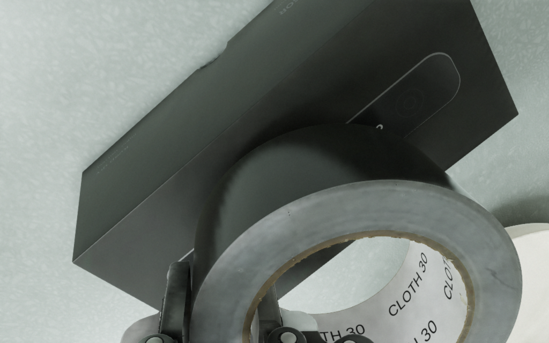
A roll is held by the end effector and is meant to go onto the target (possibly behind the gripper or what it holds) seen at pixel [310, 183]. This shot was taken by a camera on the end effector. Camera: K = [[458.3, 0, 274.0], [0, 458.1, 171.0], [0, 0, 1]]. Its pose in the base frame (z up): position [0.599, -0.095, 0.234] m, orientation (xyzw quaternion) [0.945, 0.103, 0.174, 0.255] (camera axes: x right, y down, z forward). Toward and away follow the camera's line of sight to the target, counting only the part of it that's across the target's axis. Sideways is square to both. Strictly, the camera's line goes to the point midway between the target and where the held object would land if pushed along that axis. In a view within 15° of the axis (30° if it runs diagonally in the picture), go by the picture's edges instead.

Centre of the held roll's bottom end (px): [327, 247]
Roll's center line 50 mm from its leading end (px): [360, 330]
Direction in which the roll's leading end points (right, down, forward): [-0.13, -0.43, 0.90]
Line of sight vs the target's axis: 40°
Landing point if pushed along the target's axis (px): [307, 212]
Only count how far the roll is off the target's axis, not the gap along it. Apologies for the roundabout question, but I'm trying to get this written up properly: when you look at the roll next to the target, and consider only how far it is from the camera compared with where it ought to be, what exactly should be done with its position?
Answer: Move it closer to the camera
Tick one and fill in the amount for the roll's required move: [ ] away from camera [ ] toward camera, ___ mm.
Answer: Toward camera, 15 mm
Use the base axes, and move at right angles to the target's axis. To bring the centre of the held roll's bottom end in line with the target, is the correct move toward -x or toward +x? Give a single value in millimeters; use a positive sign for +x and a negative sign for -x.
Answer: -4
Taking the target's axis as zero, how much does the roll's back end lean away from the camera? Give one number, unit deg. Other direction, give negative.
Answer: -10
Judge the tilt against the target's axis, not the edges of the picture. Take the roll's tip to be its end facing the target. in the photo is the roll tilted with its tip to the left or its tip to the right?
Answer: right
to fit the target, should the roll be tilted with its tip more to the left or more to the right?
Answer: left
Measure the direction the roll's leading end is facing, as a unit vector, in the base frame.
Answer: [0.18, -0.07, -0.98]
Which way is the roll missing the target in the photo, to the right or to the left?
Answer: It's missing it to the left.
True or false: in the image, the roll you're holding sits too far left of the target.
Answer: True
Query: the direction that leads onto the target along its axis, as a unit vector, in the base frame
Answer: [0.00, 0.00, -1.00]
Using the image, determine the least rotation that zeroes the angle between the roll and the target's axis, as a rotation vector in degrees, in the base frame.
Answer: [4, 10, 0]
